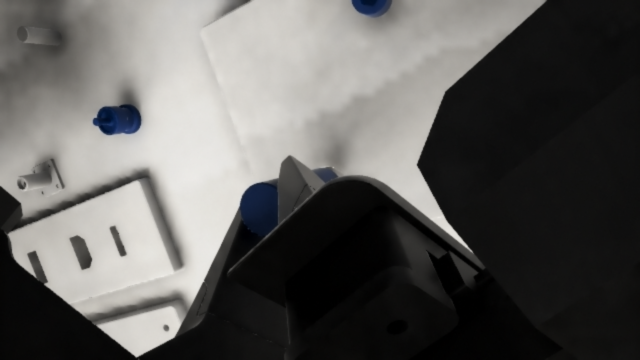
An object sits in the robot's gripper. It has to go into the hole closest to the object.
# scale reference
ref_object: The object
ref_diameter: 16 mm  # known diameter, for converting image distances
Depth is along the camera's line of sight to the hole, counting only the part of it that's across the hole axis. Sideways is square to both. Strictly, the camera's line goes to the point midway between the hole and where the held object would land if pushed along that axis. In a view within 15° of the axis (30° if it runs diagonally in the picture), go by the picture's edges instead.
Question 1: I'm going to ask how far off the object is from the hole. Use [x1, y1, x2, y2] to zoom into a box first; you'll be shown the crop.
[240, 120, 370, 250]
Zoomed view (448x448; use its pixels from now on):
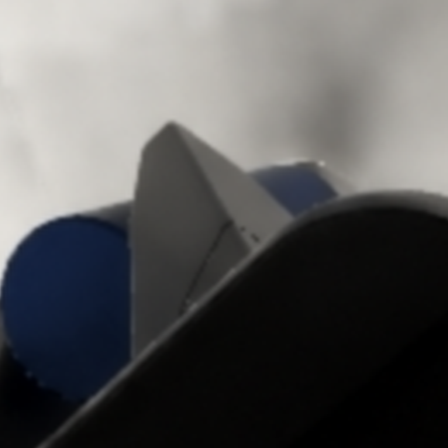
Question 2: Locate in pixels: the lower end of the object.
(286, 235)
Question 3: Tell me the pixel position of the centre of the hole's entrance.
(305, 231)
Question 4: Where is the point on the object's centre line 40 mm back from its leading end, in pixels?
(128, 293)
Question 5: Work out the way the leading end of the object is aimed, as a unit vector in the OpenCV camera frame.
[0.36, -0.11, 0.93]
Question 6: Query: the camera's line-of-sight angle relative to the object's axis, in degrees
22°
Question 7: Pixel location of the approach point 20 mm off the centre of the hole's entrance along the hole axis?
(242, 268)
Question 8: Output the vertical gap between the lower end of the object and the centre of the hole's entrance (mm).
10.2 mm
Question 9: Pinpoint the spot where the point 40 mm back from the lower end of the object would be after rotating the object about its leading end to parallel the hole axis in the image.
(132, 324)
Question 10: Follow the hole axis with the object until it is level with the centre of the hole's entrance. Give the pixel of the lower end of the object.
(316, 218)
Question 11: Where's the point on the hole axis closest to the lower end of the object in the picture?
(275, 249)
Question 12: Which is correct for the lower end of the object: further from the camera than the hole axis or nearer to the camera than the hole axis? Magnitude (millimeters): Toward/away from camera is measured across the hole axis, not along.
Nearer, 2.0 mm
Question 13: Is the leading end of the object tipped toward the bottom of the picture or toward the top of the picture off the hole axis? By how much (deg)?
Down, 4°
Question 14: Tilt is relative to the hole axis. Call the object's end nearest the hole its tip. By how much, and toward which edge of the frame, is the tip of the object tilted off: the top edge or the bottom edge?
4° toward the bottom edge
